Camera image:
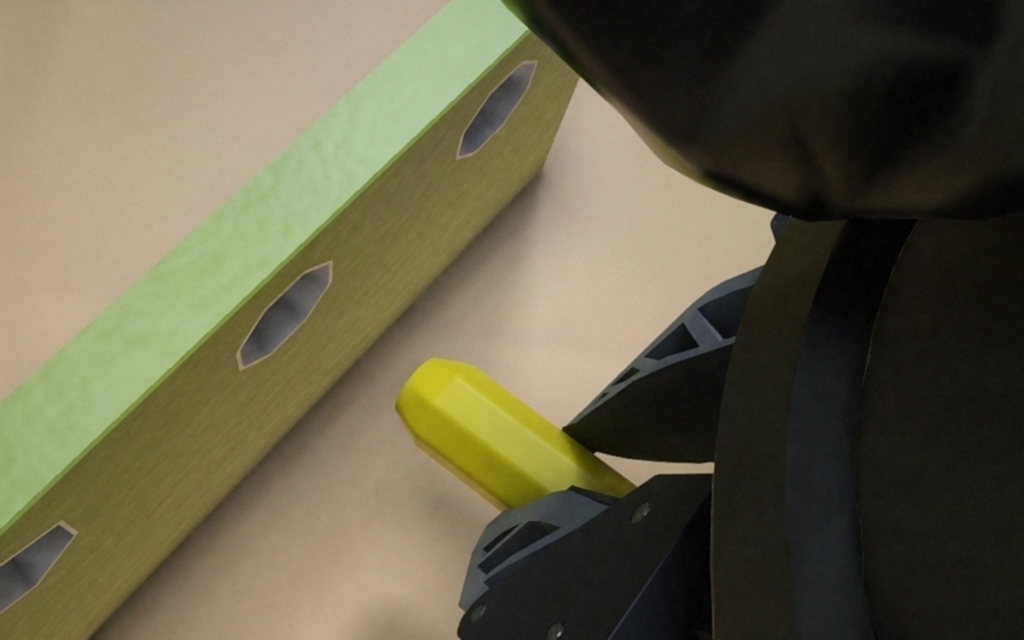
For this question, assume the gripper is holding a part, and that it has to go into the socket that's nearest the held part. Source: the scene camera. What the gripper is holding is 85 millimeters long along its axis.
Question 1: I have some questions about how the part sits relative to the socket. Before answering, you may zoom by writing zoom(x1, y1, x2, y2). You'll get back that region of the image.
zoom(190, 190, 620, 620)
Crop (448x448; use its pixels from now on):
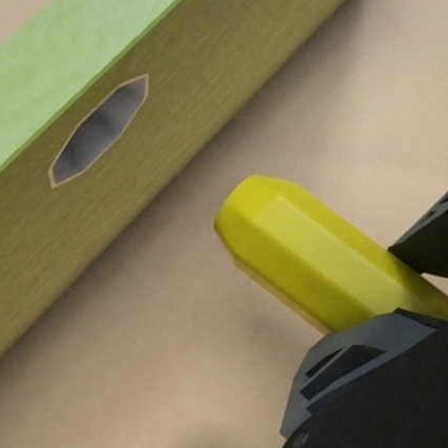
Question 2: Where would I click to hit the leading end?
[235, 202]
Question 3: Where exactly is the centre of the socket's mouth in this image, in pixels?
[100, 130]
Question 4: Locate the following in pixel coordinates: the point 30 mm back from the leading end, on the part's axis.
[367, 302]
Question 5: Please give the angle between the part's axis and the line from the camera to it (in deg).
73°
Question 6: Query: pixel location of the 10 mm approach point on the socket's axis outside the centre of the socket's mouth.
[145, 169]
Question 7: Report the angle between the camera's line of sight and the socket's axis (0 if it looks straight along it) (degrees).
75°
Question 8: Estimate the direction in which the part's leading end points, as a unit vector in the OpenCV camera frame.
[-0.79, -0.56, 0.25]
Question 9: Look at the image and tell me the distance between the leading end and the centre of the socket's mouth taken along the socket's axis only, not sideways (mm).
23 mm
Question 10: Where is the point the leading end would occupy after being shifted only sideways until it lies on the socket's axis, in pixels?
[203, 218]
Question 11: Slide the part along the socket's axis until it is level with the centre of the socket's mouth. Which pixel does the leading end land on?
[141, 121]
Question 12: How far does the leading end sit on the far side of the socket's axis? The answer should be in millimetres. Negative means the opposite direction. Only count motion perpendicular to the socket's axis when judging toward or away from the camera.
17
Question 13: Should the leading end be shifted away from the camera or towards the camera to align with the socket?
Towards
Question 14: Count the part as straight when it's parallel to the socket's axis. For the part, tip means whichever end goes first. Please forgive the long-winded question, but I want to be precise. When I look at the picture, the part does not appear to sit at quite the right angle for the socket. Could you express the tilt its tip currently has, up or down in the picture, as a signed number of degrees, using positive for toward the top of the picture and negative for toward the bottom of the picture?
-3°
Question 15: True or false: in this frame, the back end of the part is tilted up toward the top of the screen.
True
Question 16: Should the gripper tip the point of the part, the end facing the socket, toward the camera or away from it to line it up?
Toward the camera
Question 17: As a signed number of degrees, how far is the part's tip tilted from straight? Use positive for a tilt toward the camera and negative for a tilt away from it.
-9°
